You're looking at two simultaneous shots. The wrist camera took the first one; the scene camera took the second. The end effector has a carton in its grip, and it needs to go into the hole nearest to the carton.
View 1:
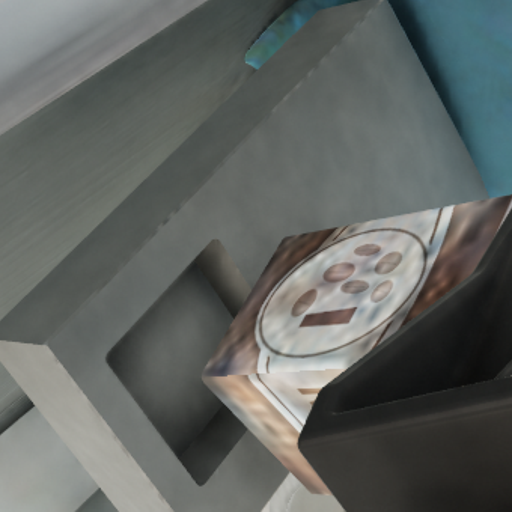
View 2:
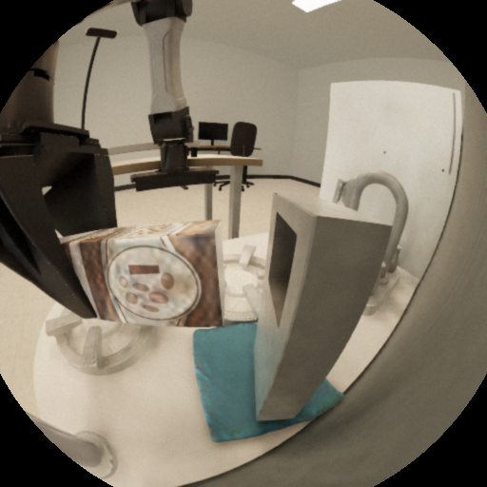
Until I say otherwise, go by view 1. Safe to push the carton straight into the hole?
No. Tilt the carton's rear end 7 degrees down in the image, pivoting on its leading end. Twist it 7 degrees clockwise, as seen from its rear end. Shift the carton 1.4 mm down in the image and 4.6 mm closer to the camera. Then slide it straight in.

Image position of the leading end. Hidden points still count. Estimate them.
(300, 363)

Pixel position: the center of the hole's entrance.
(208, 360)

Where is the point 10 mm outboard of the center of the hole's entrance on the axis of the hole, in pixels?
(238, 363)

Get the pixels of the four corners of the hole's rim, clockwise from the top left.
(216, 235), (299, 362), (200, 489), (102, 357)

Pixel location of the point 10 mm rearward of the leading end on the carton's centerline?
(335, 361)

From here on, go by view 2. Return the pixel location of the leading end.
(221, 266)

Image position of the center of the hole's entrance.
(278, 264)

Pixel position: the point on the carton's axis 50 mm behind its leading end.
(122, 269)

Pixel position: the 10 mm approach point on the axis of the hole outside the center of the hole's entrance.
(254, 263)

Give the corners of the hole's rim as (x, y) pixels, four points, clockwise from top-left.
(276, 211), (297, 234), (278, 329), (268, 279)

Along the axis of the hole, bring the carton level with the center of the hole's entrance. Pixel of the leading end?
(276, 269)

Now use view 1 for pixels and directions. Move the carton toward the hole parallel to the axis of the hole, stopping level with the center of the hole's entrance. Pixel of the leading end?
(225, 355)
